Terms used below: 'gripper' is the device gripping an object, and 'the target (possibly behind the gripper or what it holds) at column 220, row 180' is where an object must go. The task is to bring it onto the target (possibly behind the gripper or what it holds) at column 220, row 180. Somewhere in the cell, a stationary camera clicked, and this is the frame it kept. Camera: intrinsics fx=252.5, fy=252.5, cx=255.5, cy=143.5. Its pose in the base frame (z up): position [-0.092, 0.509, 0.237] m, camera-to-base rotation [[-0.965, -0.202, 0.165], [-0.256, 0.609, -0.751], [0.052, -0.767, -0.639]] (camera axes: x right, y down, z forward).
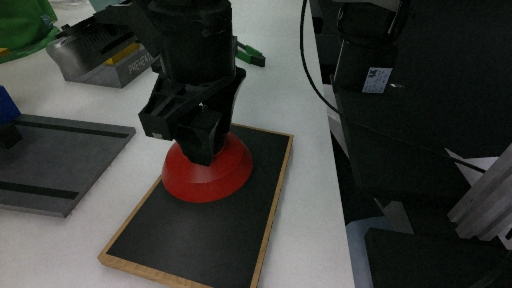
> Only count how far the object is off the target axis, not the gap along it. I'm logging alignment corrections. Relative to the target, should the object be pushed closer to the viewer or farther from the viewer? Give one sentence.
It should be pushed closer to the viewer.
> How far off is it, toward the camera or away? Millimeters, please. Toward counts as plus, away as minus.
-15 mm
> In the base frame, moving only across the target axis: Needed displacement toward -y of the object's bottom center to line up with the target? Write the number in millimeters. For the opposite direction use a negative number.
-9
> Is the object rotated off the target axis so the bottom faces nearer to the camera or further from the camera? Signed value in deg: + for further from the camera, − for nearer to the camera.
2
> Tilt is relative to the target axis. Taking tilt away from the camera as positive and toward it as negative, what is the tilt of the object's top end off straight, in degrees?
-2°
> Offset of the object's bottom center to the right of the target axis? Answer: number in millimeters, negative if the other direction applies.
-13
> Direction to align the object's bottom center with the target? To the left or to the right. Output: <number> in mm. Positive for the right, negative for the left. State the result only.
13
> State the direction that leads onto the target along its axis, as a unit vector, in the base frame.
[0.00, 0.00, -1.00]
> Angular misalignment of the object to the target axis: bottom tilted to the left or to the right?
right
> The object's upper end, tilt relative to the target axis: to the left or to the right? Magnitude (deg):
6° left
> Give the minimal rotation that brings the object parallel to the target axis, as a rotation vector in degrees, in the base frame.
[4, -5, 0]
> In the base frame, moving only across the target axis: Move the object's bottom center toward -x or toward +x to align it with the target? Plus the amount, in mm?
18 mm -x
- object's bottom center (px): (207, 164)
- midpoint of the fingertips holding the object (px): (209, 145)
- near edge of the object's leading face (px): (210, 201)
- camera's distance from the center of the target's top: 30.0 cm
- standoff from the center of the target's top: 13 mm
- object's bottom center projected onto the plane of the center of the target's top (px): (208, 172)
